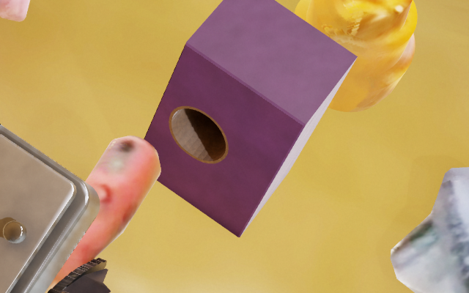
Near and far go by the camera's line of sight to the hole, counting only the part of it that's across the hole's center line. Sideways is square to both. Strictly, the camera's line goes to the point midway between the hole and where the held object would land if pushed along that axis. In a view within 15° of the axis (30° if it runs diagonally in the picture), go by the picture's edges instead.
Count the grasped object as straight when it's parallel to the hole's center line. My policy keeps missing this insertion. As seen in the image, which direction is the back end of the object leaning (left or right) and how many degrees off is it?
Right, 6 degrees
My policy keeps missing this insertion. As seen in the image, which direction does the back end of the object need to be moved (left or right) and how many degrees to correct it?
Left, 6 degrees
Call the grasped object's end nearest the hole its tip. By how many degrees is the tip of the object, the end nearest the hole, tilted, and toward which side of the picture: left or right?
6° to the left
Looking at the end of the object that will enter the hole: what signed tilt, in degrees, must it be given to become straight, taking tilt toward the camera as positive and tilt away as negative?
-7°
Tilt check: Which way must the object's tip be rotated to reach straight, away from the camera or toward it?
The tip must be rotated 7° away from the camera.
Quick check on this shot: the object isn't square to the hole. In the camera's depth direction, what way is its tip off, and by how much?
Toward the camera, 7°
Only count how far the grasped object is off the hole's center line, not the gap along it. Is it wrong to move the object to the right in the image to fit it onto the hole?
No
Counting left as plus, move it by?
-13 mm
